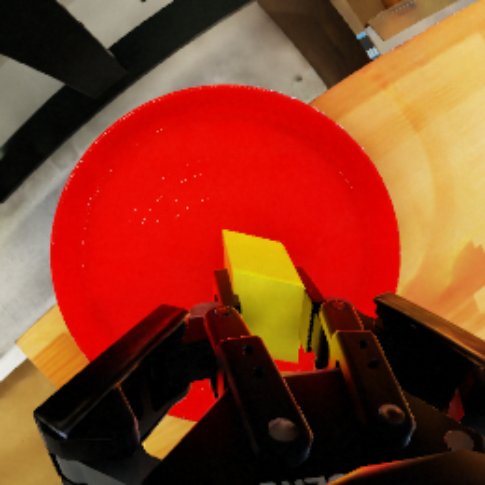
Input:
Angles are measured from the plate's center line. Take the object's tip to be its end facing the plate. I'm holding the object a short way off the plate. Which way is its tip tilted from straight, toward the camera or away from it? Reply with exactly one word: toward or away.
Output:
toward
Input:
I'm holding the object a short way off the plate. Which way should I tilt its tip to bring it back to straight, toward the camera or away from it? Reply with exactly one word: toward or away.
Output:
away
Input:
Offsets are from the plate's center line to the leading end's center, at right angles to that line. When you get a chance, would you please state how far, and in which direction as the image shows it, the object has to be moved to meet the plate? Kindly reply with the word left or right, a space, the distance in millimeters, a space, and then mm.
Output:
left 13 mm
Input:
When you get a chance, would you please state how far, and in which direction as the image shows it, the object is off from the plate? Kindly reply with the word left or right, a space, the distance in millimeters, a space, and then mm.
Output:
right 13 mm
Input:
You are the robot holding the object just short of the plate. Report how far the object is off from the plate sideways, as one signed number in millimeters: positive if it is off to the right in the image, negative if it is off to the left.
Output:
+13 mm
